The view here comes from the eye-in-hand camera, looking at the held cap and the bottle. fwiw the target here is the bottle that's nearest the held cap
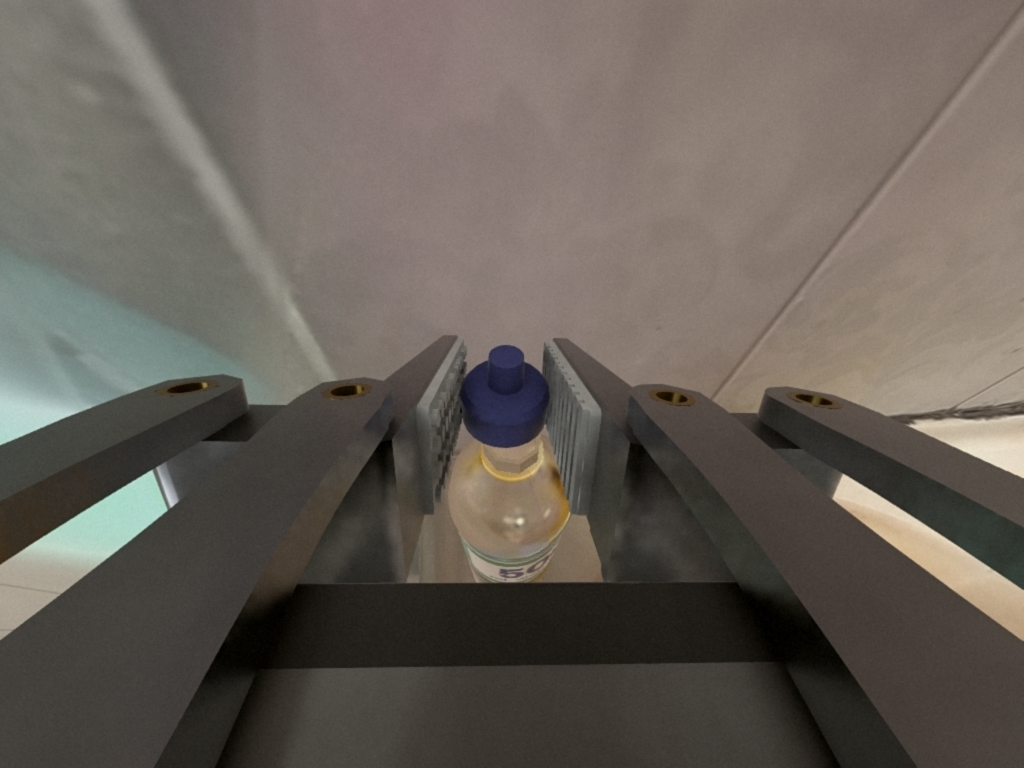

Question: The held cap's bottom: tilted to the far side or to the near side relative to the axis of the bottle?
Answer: Near side
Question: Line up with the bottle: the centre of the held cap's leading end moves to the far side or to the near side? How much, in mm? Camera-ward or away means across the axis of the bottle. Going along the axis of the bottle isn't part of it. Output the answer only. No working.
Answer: Far side, 0.5 mm
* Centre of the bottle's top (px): [512, 437]
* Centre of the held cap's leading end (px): [504, 412]
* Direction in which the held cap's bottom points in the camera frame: [-0.04, 0.70, 0.71]
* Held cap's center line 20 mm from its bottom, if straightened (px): [504, 366]
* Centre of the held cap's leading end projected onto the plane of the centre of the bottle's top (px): [504, 438]
